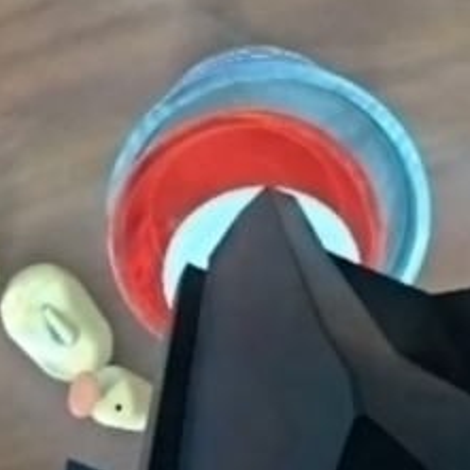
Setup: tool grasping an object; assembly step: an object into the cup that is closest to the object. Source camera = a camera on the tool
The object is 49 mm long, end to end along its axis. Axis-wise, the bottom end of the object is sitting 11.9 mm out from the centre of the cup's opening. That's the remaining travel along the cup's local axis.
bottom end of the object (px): (262, 275)
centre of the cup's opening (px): (247, 250)
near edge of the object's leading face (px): (254, 185)
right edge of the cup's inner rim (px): (373, 238)
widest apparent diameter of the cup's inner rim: 252 px
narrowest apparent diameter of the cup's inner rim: 232 px
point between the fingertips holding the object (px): (248, 408)
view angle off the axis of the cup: 21.9°
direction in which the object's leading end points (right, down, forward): [-0.08, -0.27, 0.96]
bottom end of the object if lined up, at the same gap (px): (249, 280)
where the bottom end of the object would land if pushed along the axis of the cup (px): (258, 246)

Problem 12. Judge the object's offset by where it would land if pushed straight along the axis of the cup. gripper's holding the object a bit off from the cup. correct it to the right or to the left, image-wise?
to the left

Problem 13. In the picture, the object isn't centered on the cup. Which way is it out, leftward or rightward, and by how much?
Rightward, 2 mm

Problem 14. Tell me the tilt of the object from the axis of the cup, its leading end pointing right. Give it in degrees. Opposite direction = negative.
0.5

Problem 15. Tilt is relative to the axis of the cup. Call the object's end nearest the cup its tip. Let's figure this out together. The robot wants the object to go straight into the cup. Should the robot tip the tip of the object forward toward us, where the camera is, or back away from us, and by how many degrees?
Back away from us, 5.3 degrees.
